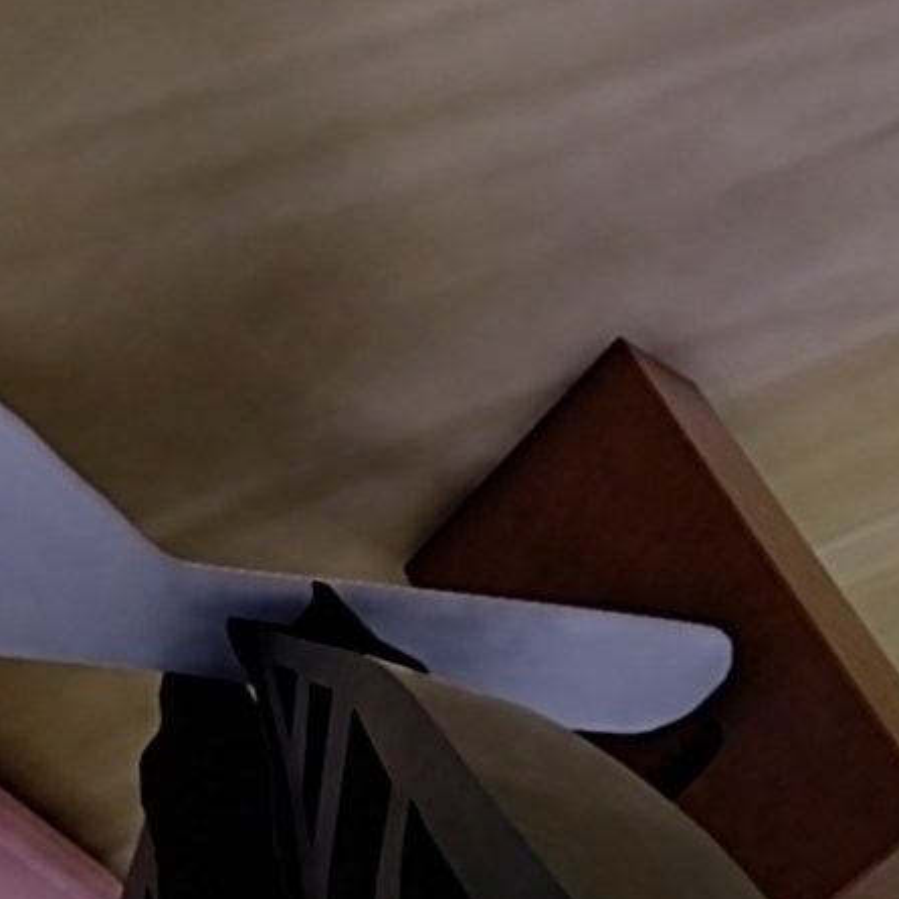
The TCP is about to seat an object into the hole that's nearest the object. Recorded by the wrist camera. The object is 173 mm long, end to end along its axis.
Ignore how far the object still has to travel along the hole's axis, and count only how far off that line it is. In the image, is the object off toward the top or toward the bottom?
Top
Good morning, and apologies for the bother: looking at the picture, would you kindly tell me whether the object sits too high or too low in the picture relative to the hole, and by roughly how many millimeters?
Too high, by 13.5 mm
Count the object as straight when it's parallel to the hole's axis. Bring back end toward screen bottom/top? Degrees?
Toward screen top, 5°
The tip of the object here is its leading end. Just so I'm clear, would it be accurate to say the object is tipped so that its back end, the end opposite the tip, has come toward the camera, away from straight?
Yes
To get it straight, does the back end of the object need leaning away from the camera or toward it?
Away from the camera
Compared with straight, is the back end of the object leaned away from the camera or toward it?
Toward the camera
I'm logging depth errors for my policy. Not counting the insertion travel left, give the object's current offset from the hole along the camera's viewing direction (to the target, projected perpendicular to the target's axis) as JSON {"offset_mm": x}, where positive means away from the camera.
{"offset_mm": -4.9}
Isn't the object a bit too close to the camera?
Yes
